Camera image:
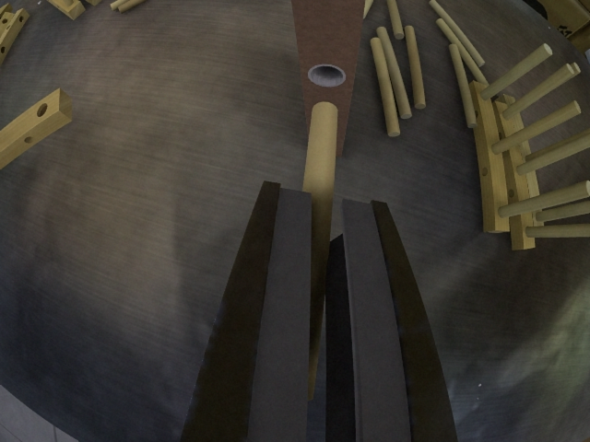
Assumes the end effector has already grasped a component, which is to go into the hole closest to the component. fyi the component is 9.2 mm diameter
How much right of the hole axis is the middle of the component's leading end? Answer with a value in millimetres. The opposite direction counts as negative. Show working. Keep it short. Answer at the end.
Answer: Leading end at (325, 110), hole at (326, 76)
Gap along the axis ≈ 16.2 mm
Pushed straight in, it lands at (328, 76)
Its miss has a component of 1.3 px right
Scale that way ≈ 2.56 px/mm
Offset = 1.3 / 2.56 = 0.5 mm
Answer: 0.5

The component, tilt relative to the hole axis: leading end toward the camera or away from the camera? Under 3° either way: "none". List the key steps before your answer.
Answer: If it were straight, the component would be seen about 59° from end-on
It's seen about 45° from end-on
Its back end leans 59 - 45 = 14° toward the camera, so its leading end points away from the camera
Answer: away
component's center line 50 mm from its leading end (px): (313, 240)
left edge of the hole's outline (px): (310, 74)
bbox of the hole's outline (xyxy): [310, 65, 343, 85]
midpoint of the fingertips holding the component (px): (318, 229)
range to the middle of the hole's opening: 11.5 cm
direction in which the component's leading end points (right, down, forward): [0.12, -0.92, 0.38]
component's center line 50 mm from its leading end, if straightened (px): (311, 247)
